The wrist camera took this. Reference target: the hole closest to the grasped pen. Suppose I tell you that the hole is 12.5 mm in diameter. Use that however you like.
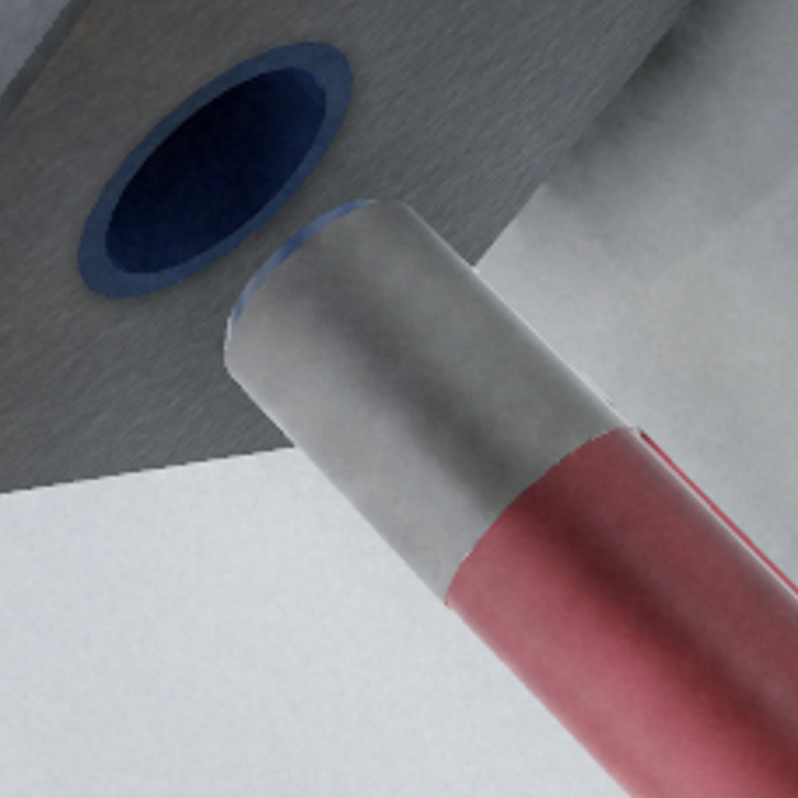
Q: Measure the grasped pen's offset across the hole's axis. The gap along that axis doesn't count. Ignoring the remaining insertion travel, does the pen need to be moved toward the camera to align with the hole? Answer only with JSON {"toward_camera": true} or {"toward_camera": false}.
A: {"toward_camera": true}
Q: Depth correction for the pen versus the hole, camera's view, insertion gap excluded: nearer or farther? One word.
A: nearer
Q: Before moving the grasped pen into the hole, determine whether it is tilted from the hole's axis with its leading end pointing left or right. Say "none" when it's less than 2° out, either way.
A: none
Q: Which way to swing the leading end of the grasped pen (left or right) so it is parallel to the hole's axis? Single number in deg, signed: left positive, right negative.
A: -1
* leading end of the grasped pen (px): (305, 275)
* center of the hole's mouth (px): (218, 173)
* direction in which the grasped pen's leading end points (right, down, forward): [-0.69, -0.70, 0.18]
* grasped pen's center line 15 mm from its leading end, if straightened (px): (522, 508)
